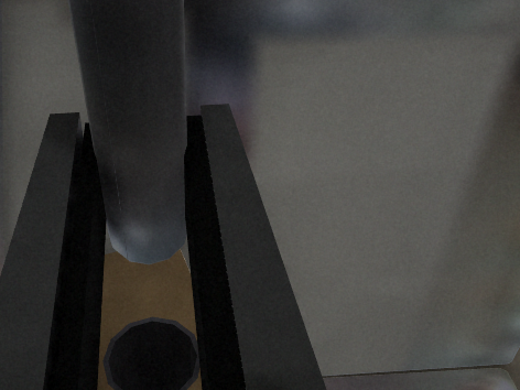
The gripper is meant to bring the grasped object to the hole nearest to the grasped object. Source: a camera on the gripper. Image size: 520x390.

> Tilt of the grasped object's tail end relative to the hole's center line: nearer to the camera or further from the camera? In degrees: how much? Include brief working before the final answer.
Leading end at (149, 234)
30 mm back along its center line: (133, 76)
If it were straight, that would be at (136, 57)
The difference has a component of 17.1 px nearer to the camera
At about 4.17 px/mm, that's 17.1 / 4.17 = 4.1 mm
Its tail end leans asin(4.1 / 30) = 8° that way, so its leading end points further from the camera
Final answer: nearer, 8°
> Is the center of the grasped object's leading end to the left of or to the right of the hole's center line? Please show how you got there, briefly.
Leading end at (149, 234), hole at (152, 358)
Gap along the axis ≈ 34.5 mm
Pushed straight in, it lands at (159, 369)
Its miss has a component of 5.5 px to the right
Scale that way ≈ 5.46 px/mm
Offset = 5.5 / 5.46 = 1.0 mm
Final answer: right
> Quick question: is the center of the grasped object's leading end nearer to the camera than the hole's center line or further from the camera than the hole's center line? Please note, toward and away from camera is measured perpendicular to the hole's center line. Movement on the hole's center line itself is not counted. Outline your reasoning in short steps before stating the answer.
Leading end at (149, 234), hole at (152, 358)
Gap along the axis ≈ 34.5 mm
Pushed straight in, it lands at (159, 369)
Its miss has a component of 12.1 px nearer to the camera
Scale that way ≈ 4.86 px/mm
Offset = 12.1 / 4.86 = 2.5 mm
Final answer: nearer
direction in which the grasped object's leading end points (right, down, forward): [0.01, 0.73, 0.68]
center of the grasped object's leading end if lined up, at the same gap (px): (141, 223)
